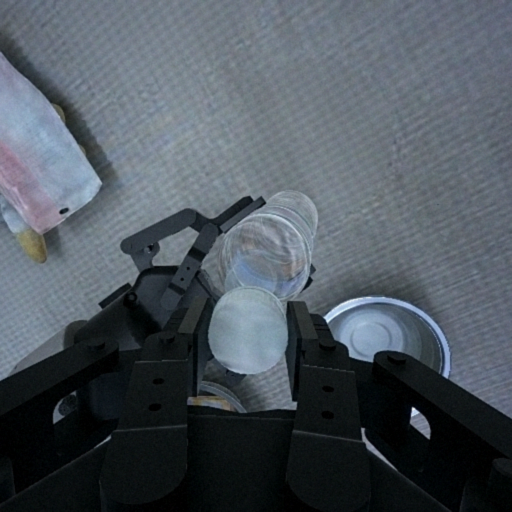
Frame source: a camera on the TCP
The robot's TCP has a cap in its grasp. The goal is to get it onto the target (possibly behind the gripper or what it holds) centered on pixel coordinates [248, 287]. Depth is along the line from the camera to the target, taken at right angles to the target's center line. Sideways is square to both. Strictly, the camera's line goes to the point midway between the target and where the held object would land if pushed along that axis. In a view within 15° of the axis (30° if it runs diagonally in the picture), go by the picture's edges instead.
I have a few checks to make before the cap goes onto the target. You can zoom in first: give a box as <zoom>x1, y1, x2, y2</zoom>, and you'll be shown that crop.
<zoom>180, 240, 320, 380</zoom>
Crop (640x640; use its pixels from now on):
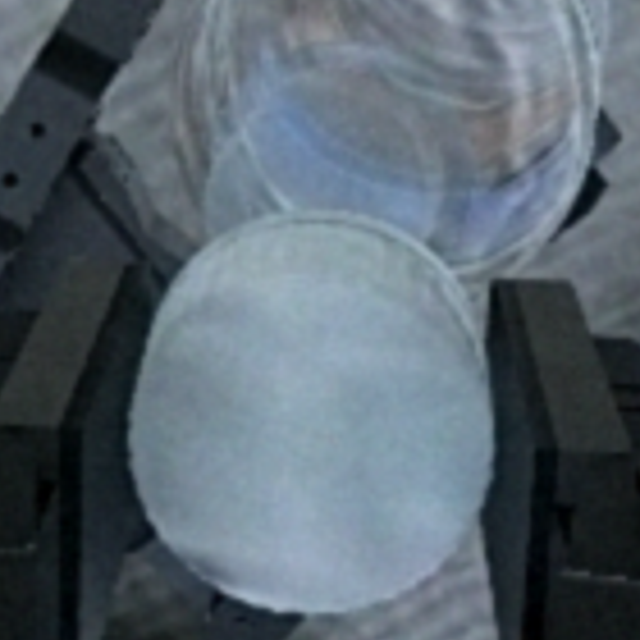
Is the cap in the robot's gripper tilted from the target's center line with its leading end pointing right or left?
Left
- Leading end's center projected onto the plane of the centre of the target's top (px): (382, 229)
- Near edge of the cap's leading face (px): (391, 224)
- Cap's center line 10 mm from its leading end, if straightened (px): (293, 424)
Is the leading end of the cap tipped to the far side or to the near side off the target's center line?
Far side
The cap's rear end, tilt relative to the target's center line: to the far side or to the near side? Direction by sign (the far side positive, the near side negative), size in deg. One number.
-7
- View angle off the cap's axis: 22 degrees
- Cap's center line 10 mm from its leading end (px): (311, 419)
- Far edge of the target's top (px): (266, 310)
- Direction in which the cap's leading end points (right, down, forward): [0.02, -0.21, 0.98]
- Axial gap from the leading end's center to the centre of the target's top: 37.5 mm
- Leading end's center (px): (316, 374)
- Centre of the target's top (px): (313, 217)
